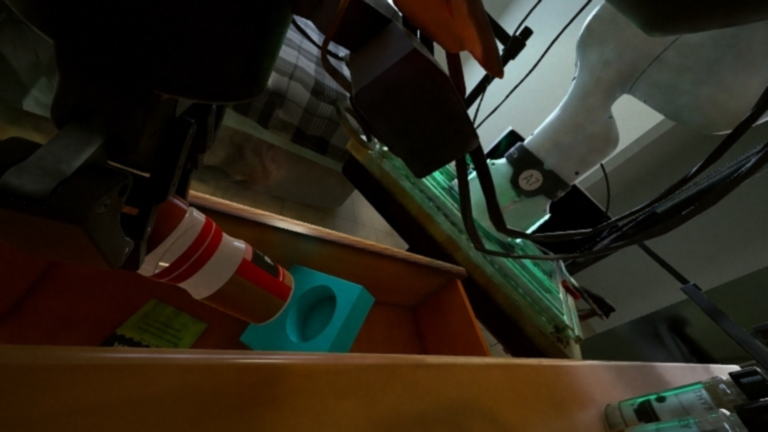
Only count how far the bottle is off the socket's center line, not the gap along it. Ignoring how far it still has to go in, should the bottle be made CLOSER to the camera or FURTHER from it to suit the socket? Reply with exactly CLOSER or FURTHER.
CLOSER

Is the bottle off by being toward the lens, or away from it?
Away from the lens, 26.8 mm.

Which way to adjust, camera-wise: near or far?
Near.

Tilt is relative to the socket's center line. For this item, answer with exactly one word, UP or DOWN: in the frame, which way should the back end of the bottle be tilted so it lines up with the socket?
UP

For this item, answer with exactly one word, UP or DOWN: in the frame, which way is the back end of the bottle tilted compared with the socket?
DOWN

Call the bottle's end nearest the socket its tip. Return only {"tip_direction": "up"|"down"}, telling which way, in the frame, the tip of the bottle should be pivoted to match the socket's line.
{"tip_direction": "down"}
